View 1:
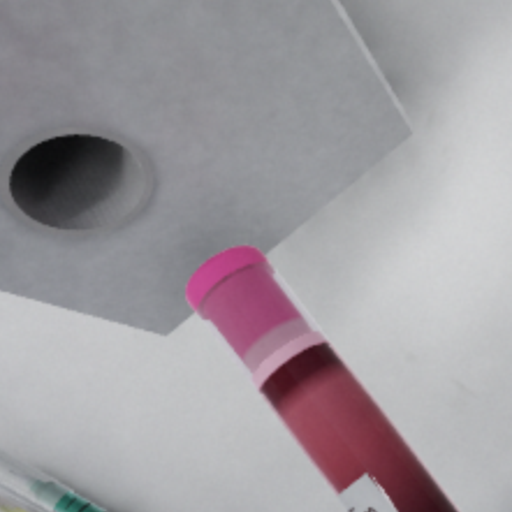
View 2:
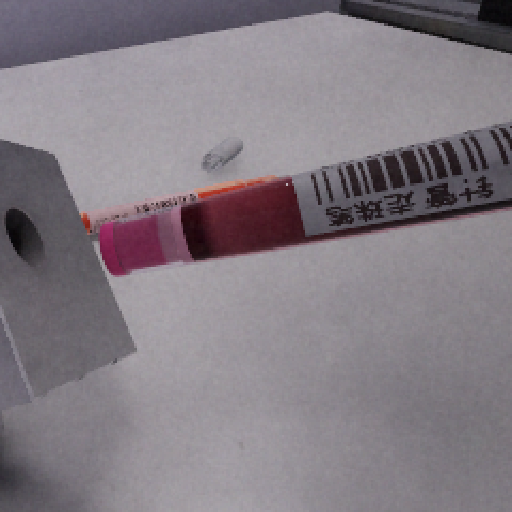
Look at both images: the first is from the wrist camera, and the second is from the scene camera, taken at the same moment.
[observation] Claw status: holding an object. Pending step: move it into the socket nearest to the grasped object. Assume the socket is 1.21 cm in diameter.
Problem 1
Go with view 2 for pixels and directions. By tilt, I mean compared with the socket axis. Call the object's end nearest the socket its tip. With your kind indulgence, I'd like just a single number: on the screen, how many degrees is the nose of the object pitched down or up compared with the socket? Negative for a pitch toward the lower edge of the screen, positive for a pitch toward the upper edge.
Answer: +11.8°
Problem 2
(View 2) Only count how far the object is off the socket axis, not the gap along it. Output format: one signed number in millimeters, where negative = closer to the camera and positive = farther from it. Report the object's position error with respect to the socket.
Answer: 3.6
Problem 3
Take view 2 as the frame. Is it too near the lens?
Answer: No
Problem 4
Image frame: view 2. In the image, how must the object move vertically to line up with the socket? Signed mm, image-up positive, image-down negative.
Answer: +8.5 mm
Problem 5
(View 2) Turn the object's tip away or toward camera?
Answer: away
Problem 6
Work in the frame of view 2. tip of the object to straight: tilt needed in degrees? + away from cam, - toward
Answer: +1.6°
